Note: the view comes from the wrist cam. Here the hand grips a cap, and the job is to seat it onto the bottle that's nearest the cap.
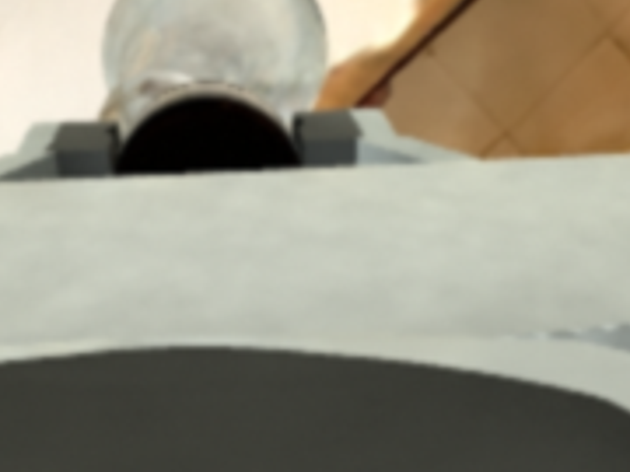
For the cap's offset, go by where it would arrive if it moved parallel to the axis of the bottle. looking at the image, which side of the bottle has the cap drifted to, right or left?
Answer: right
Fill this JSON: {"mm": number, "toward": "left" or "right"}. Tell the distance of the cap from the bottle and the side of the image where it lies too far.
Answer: {"mm": 12.8, "toward": "right"}
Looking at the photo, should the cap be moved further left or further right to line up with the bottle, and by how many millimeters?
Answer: Further left, 12.8 mm
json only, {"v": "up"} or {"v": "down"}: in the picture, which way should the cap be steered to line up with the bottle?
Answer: {"v": "down"}
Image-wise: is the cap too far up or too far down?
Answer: Too far up
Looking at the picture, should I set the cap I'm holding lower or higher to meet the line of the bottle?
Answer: lower
